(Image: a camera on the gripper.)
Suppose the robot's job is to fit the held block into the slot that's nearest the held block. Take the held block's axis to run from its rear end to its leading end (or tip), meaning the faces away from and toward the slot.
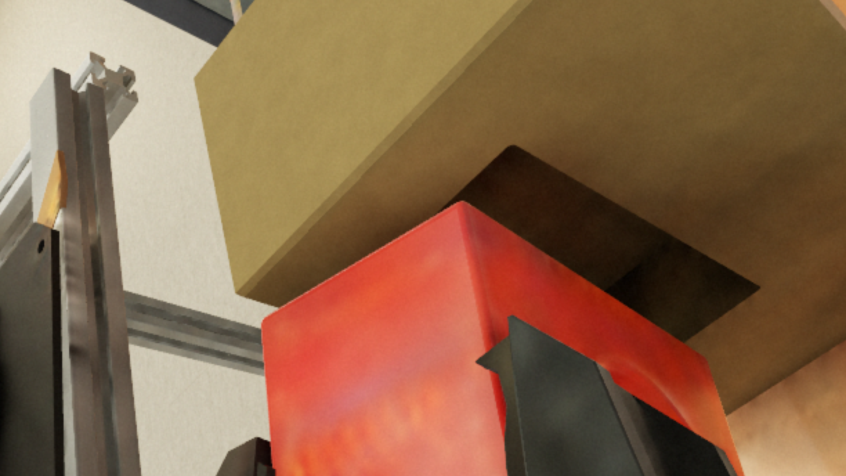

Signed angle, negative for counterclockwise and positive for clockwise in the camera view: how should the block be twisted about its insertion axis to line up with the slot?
-7°

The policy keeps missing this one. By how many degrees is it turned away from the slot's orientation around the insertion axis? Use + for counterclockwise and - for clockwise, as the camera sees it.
-7°

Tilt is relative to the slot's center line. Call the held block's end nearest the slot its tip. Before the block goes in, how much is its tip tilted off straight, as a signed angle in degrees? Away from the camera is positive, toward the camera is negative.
-5°

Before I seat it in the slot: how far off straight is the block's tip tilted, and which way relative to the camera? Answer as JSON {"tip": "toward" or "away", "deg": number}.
{"tip": "toward", "deg": 5}

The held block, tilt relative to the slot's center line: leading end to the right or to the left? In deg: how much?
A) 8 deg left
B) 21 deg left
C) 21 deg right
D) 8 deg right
D

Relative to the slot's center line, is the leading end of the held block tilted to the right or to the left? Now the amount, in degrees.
8 deg right

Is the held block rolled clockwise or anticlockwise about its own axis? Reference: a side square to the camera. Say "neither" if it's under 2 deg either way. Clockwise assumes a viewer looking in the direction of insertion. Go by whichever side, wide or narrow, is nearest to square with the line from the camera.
anticlockwise

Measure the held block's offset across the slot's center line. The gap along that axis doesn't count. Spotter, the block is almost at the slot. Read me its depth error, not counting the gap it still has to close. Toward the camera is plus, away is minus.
+13 mm

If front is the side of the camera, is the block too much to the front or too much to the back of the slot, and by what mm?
Too much to the front, 13 mm.

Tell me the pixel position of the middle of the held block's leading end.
(511, 338)

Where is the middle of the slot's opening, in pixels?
(577, 290)

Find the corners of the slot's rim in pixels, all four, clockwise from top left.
(350, 293), (511, 142), (762, 287), (620, 387)

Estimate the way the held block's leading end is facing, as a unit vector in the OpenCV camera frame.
[-0.17, -0.88, 0.45]

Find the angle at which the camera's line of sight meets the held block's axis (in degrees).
64

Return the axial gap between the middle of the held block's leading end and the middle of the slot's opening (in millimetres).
11

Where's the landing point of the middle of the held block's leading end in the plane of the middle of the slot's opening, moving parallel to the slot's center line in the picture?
(486, 273)
